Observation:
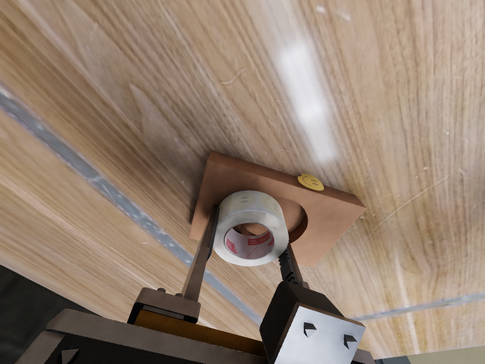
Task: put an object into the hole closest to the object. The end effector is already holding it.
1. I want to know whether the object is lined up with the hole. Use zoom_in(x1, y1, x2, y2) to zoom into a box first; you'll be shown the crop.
zoom_in(140, 90, 340, 290)
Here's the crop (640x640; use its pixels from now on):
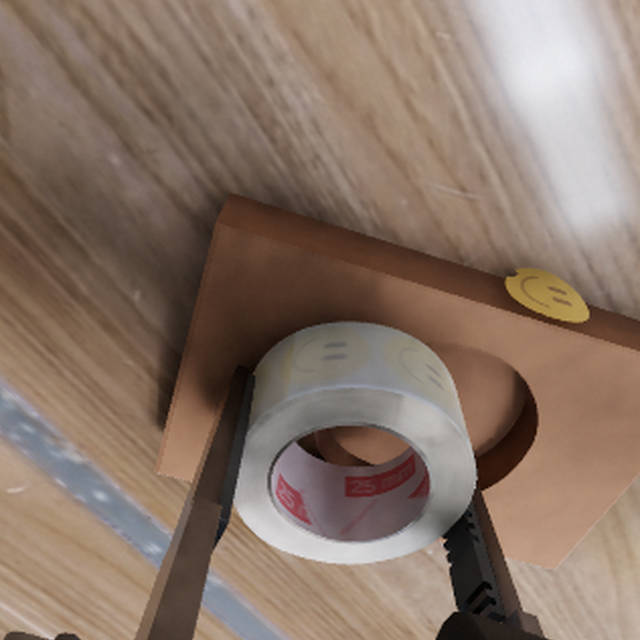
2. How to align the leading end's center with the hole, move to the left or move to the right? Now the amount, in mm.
23.3 mm right
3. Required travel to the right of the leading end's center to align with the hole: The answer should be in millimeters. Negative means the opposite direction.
23.3
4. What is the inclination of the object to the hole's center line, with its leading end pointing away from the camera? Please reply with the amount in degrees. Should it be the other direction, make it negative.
1
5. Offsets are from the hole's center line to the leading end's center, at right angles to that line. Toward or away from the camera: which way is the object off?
Toward the camera
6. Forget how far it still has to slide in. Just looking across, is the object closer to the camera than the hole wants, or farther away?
closer
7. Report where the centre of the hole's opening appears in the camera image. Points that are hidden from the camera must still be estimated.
(424, 430)
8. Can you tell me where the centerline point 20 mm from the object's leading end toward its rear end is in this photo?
(348, 458)
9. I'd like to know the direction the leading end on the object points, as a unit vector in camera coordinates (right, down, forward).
[0.04, -0.50, 0.86]
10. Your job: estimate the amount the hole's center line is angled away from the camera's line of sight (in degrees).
45
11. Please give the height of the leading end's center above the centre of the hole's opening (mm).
2.2
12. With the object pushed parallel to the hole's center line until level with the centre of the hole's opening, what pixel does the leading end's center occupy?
(348, 405)
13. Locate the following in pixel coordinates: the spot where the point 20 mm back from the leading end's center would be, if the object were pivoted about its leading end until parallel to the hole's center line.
(348, 459)
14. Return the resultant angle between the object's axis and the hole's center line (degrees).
1
